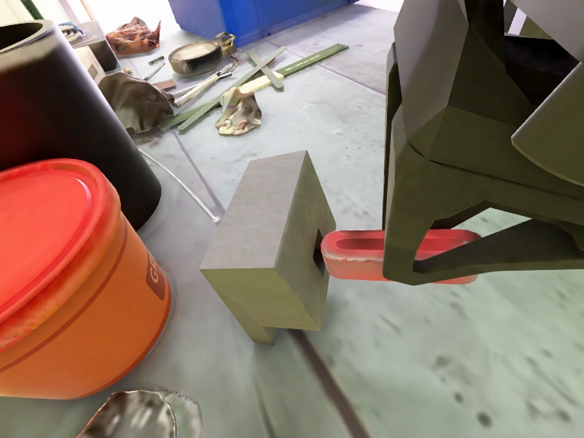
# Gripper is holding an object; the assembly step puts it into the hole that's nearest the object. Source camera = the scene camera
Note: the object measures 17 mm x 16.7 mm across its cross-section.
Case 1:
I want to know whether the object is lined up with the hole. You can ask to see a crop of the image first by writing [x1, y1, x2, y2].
[260, 160, 470, 370]
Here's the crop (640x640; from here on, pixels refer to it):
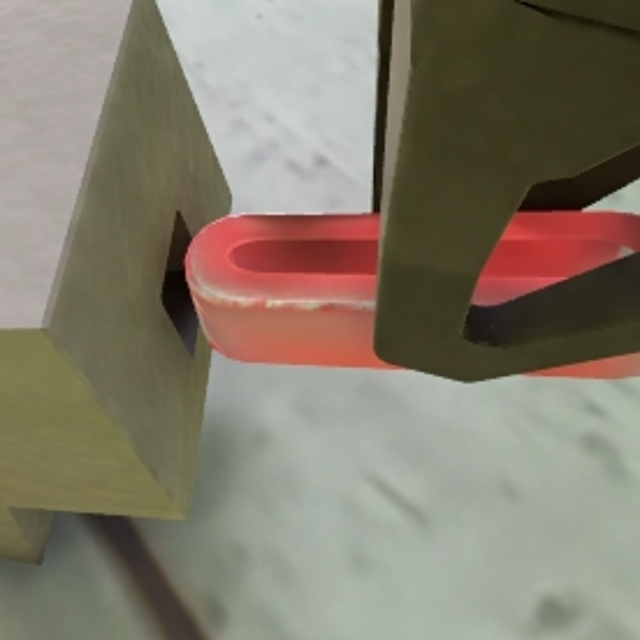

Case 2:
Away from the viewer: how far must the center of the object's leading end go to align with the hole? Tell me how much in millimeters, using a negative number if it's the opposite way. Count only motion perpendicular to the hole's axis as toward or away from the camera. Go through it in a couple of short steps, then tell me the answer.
Leading end at (193, 285), hole at (185, 283)
Gap along the axis ≈ 2.7 mm
Pushed straight in, it lands at (176, 286)
Its miss has a component of 8.6 px toward the viewer
Scale that way ≈ 1.99 px/mm
Offset = 8.6 / 1.99 = 4.3 mm
Answer: 4.3

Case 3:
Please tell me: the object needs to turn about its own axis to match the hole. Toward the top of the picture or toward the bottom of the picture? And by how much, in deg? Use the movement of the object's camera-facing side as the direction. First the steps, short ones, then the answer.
Across its leading end, its midline runs from (189, 313) to (196, 260)
Matched to the hole, that would run from (189, 312) to (196, 260)
So it's rolled about 1° toward the bottom of the picture
Answer: 1° up

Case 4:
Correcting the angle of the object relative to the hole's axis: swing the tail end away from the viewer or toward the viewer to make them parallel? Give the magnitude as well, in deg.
6° toward

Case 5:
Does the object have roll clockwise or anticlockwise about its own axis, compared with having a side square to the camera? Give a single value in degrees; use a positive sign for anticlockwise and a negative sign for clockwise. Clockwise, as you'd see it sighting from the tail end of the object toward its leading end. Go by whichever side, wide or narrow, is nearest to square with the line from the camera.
-33

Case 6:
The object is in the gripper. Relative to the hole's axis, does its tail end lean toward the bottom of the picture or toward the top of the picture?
down

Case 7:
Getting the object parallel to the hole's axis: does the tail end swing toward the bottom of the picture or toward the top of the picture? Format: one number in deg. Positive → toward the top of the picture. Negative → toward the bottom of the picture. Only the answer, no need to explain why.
3

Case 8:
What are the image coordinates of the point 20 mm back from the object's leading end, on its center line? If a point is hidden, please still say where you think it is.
(326, 288)

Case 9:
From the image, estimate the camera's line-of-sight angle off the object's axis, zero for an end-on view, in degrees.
79

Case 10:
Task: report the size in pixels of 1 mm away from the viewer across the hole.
1.9
